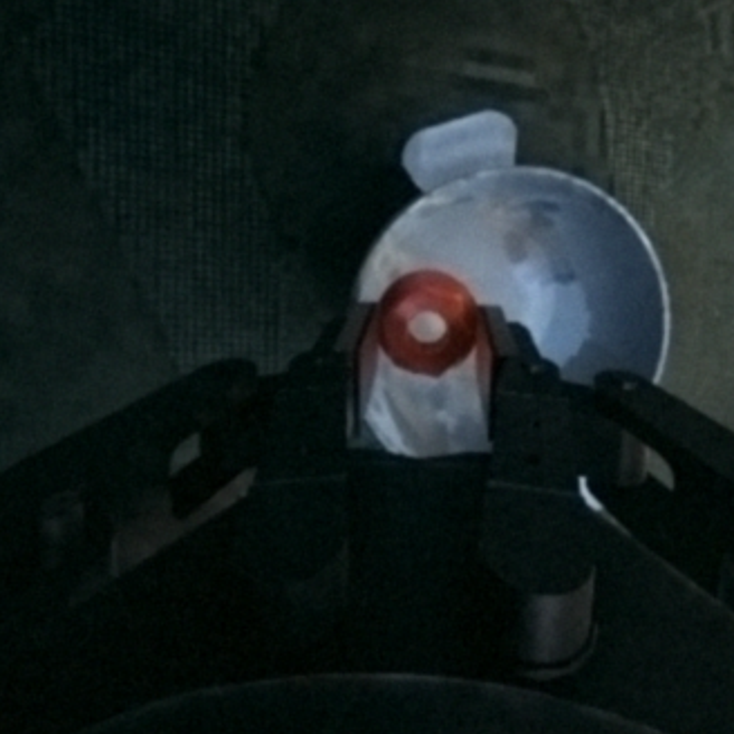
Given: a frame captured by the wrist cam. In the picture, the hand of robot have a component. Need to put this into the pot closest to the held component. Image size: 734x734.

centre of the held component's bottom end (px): (427, 321)
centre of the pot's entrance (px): (517, 334)
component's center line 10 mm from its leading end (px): (427, 330)
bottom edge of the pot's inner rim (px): (515, 490)
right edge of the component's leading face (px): (480, 321)
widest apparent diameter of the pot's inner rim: 326 px
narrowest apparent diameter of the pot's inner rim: 303 px
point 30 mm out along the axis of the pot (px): (552, 368)
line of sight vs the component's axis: 15.0°
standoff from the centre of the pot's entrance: 8.7 mm
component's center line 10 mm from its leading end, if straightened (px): (433, 332)
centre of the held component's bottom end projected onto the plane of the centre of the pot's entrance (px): (423, 314)

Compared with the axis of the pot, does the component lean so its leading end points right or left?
right

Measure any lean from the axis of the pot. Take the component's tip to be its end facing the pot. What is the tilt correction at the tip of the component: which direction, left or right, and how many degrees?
Left, 10.3°

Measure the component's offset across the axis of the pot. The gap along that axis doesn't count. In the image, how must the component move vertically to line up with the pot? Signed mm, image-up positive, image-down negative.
-8.7 mm

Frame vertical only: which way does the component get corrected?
Toward the bottom
